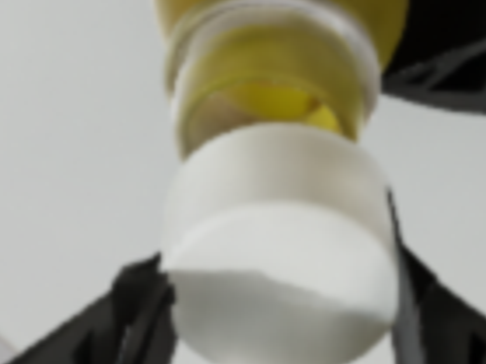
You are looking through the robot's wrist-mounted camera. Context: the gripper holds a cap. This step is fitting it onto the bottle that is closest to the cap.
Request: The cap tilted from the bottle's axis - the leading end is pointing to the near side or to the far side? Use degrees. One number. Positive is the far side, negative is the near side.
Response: 5

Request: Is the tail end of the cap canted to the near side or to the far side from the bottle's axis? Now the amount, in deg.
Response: 5° to the near side

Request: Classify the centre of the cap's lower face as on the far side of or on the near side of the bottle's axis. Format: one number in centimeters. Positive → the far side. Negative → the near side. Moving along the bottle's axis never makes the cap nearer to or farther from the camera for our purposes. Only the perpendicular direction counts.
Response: 0.27

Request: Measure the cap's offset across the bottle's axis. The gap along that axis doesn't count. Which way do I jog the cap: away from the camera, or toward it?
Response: toward

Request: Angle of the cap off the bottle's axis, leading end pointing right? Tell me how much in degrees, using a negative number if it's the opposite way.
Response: -3

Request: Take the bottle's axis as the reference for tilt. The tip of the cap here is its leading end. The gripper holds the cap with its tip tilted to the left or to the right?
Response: The tip is tilted to the left.

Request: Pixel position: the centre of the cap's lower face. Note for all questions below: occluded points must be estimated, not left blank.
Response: (282, 215)

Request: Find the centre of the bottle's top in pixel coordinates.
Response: (270, 151)

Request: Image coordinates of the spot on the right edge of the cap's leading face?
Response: (396, 222)

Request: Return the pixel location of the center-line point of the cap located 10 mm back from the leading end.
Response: (282, 265)

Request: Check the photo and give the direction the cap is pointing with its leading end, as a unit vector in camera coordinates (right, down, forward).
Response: [-0.06, -0.68, 0.73]

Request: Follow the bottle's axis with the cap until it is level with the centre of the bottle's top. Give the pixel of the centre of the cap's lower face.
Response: (286, 167)
